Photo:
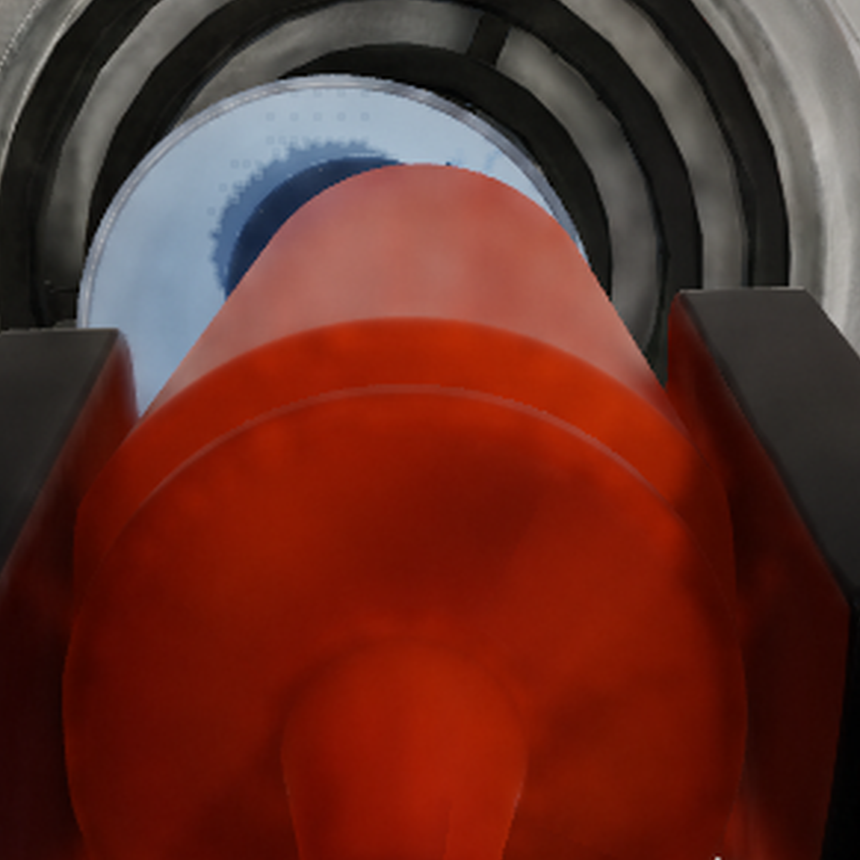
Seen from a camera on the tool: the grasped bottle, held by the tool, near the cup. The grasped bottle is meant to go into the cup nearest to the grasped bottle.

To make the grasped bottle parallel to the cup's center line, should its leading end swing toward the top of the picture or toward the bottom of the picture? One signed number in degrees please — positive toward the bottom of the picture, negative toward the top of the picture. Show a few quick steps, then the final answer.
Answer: Leading end at (422, 343)
50 mm back along its center line: (415, 494)
If it were straight, that would be at (411, 437)
The difference has a component of 57.2 px toward the bottom of the picture
At about 15.6 px/mm, that's 57.2 / 15.6 = 3.7 mm
Its tail end leans asin(3.7 / 50) = 4° that way, so its leading end points toward the top of the picture
=> 4
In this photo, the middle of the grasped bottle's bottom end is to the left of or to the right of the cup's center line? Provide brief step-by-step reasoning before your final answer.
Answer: Leading end at (422, 343), cup at (339, 337)
Gap along the axis ≈ 1.8 mm
Pushed straight in, it lands at (422, 340)
Its miss has a component of 83.2 px to the right
Scale that way ≈ 10.86 px/mm
Offset = 83.2 / 10.86 = 7.7 mm
=> right
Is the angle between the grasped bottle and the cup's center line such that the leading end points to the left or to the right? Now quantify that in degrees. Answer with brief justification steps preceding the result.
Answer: Leading end at (422, 343)
50 mm back along its center line: (415, 494)
If it were straight, that would be at (411, 437)
The difference has a component of 4.3 px to the right
At about 15.83 px/mm, that's 4.3 / 15.83 = 0.3 mm
Its tail end leans asin(0.3 / 50) = 0° that way
=> 0 deg
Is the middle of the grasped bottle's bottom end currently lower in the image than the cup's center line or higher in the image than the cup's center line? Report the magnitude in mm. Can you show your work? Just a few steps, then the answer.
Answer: Leading end at (422, 343), cup at (339, 337)
Gap along the axis ≈ 1.8 mm
Pushed straight in, it lands at (422, 340)
Its miss has a component of 3.4 px toward the bottom of the picture
Scale that way ≈ 10.77 px/mm
Offset = 3.4 / 10.77 = 0.3 mm
=> 0.3 mm lower
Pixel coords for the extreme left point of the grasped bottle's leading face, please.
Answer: (240, 344)
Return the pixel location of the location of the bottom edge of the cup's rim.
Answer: (341, 583)
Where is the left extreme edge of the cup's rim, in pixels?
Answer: (87, 338)
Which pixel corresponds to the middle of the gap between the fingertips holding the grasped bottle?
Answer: (406, 512)
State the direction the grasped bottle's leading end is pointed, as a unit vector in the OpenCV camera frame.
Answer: [-0.03, -0.17, 0.98]
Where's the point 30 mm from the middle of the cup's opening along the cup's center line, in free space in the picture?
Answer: (315, 383)
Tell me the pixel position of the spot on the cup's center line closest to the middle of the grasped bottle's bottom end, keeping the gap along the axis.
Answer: (338, 340)
